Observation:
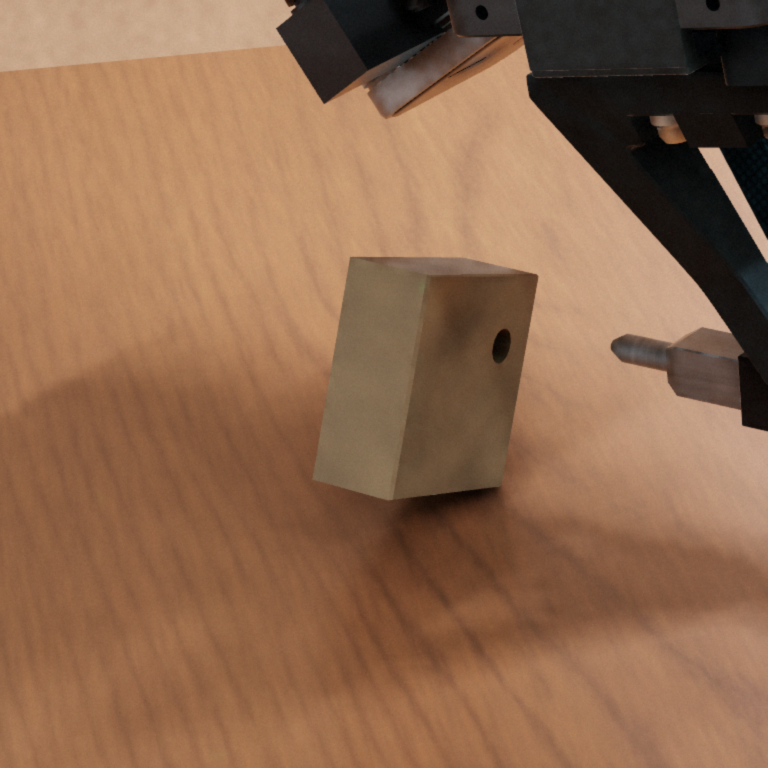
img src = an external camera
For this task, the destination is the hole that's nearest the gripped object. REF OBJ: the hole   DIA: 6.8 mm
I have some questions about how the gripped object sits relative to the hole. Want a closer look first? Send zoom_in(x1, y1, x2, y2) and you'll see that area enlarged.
zoom_in(360, 160, 700, 500)
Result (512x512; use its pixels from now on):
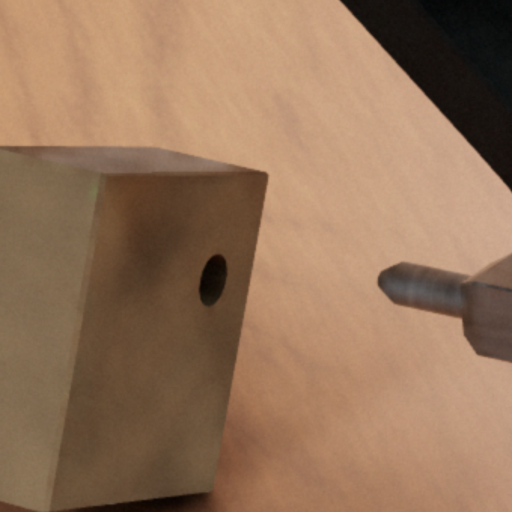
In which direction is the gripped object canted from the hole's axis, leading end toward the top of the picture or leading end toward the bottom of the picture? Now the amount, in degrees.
1° down
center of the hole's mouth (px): (213, 280)
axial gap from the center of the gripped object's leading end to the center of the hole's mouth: 22 mm
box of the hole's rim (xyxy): [199, 253, 227, 306]
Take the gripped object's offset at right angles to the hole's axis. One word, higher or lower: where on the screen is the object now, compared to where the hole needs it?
higher
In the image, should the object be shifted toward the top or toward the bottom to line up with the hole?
Toward the bottom
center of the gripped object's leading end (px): (381, 278)
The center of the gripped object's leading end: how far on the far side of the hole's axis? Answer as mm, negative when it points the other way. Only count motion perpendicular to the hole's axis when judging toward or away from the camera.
1
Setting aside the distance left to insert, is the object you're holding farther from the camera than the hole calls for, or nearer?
Farther
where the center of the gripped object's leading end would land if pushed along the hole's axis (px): (227, 242)
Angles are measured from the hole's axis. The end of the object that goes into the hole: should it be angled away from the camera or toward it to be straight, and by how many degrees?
Toward the camera, 6°
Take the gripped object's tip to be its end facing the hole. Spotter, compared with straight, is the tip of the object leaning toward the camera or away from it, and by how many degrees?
Away from the camera, 6°
